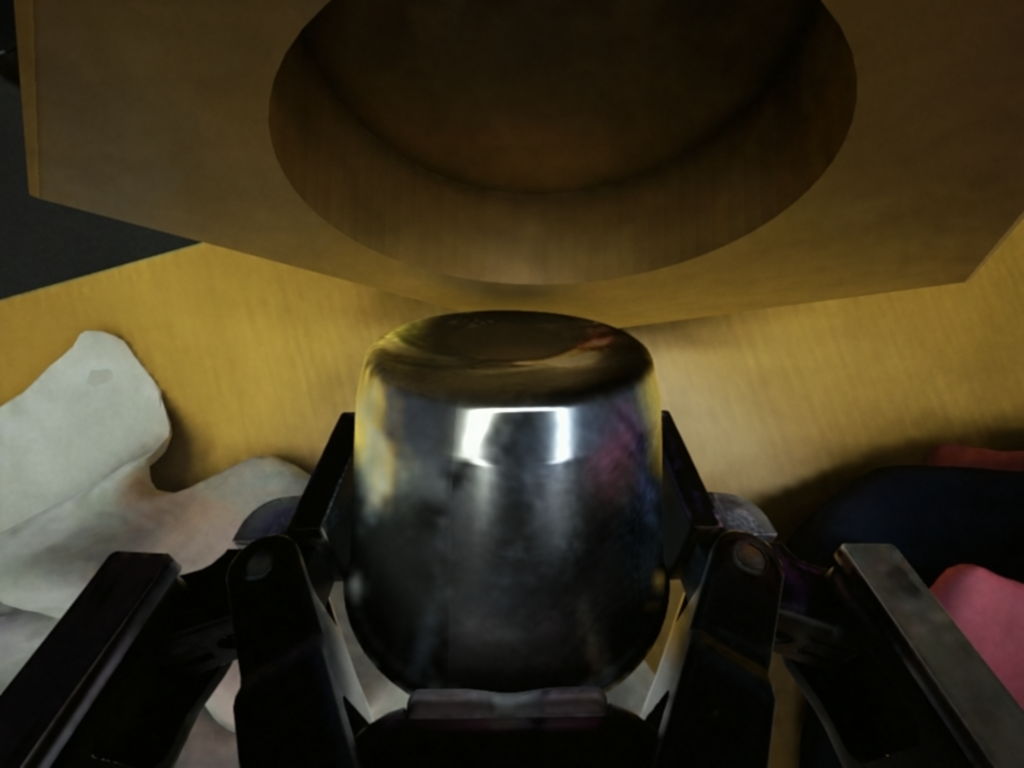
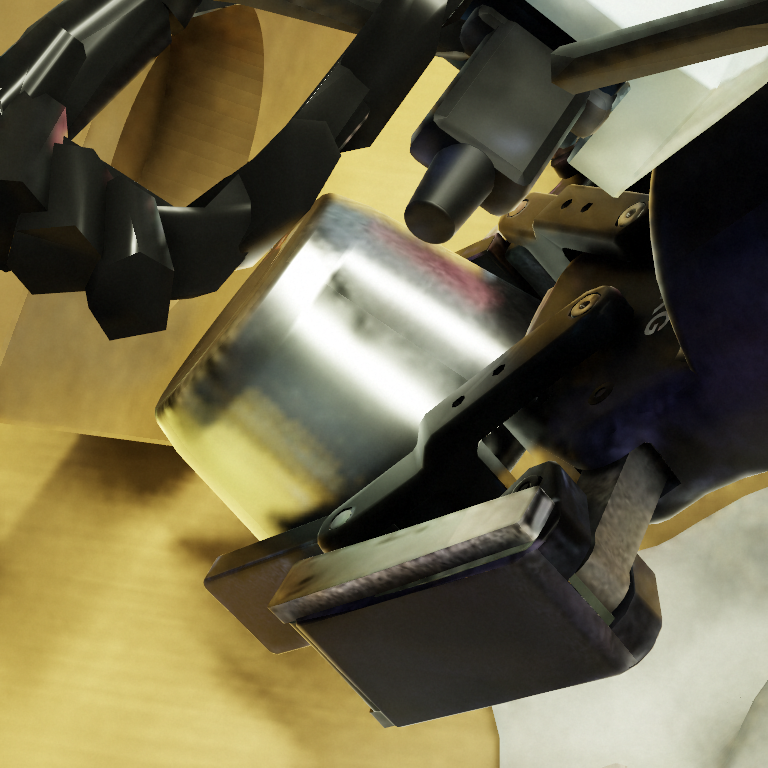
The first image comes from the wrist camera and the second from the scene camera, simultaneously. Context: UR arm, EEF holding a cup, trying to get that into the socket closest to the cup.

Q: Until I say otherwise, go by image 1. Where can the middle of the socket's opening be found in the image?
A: (544, 209)
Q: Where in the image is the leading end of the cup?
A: (509, 339)
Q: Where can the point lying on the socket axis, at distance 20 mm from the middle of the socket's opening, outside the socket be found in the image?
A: (543, 347)
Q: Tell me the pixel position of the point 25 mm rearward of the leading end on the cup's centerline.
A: (508, 443)
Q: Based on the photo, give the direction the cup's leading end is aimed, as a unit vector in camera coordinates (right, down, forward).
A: [0.01, -0.92, -0.40]
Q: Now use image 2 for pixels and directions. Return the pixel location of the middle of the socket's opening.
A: (184, 165)
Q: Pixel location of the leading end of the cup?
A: (238, 301)
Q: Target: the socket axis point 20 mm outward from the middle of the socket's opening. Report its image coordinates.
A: (278, 199)
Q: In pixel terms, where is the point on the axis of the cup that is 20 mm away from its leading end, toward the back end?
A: (317, 363)
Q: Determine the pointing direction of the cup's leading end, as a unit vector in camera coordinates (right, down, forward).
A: [-0.78, -0.61, -0.14]
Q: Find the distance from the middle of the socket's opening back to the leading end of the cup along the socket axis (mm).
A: 14 mm
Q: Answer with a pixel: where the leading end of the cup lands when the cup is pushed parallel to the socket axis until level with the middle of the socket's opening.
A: (174, 277)
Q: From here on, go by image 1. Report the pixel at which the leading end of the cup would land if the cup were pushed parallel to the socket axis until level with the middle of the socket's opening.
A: (510, 271)
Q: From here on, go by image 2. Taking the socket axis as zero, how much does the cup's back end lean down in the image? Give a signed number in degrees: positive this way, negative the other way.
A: 18
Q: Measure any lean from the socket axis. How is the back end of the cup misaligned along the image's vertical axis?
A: Tilted down
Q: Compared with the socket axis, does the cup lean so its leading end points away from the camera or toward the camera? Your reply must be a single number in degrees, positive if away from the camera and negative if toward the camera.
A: -21
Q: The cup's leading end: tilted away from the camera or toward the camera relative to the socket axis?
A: Toward
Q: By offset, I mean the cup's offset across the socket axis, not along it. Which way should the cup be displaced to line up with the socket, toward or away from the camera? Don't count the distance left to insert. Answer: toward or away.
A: toward
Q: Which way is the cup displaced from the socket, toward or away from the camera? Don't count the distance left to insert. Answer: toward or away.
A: away
